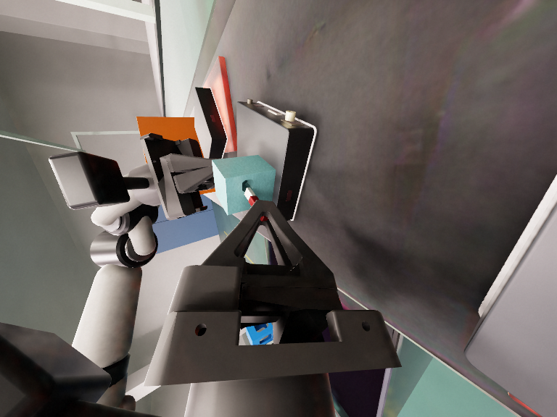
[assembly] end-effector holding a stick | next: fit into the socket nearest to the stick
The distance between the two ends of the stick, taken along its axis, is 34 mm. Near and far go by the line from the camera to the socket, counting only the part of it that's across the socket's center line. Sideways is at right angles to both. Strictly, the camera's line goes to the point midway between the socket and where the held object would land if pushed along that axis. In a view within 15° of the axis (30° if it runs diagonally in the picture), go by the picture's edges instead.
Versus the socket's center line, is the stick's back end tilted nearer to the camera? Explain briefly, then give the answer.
Leading end at [247, 190]
30 mm back along its center line: [263, 215]
If it were straight, that would be at [263, 210]
The difference has a component of 4.1 px further from the camera
At about 0.83 px/mm, that's 4.1 / 0.83 = 4.9 mm
Its back end leans asin(4.9 / 30) = 9° that way, so its leading end points nearer to the camera
So: No

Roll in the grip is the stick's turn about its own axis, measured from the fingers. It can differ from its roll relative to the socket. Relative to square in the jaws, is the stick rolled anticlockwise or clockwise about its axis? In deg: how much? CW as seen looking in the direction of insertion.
Unclear from this view: probably between 23° clockwise and 10° anticlockwise. A closer look or another angle would help.
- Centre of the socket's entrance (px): [247, 185]
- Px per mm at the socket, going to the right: 1.1
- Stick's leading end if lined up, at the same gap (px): [248, 186]
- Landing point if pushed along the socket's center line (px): [246, 190]
